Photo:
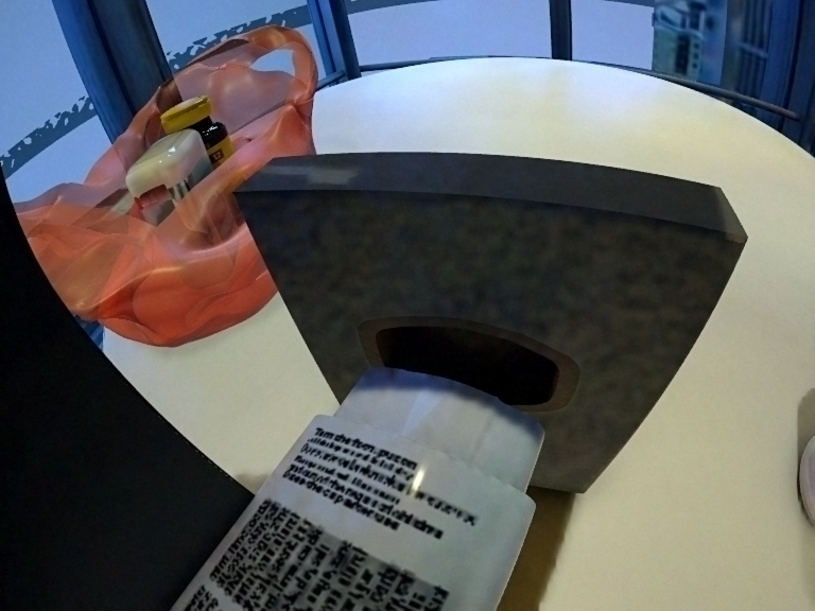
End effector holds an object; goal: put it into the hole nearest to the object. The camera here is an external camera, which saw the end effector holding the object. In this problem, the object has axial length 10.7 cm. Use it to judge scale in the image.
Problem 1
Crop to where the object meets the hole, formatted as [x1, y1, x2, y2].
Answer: [260, 151, 720, 611]
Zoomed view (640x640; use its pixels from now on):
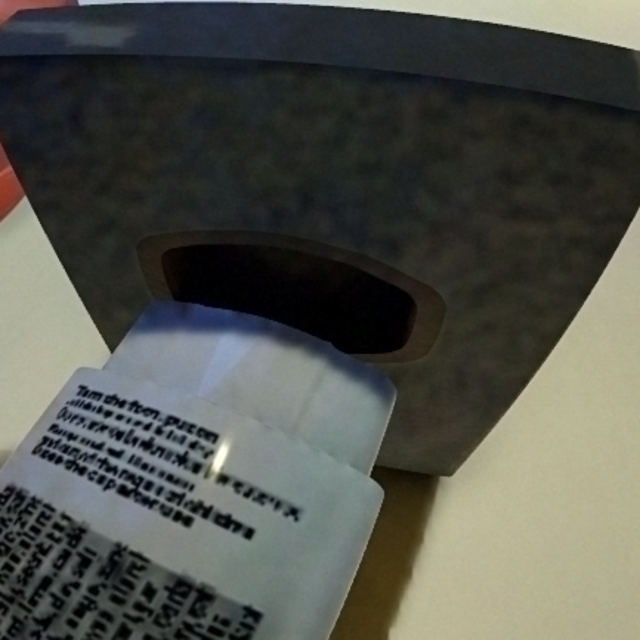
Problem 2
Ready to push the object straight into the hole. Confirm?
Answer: Not yet. Tilt the object's tail end 8° right and 5° away from the camera, pivoting on its leading end. Then push it straight in.
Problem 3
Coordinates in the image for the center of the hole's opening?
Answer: (284, 304)
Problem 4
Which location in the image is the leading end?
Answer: (264, 369)
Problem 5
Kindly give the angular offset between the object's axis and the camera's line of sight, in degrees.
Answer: 60°
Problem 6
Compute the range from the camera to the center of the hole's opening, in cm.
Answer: 8.7 cm
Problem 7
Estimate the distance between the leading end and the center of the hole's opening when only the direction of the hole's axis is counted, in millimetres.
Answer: 12.4 mm
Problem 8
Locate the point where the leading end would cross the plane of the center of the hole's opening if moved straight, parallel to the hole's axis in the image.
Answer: (285, 303)
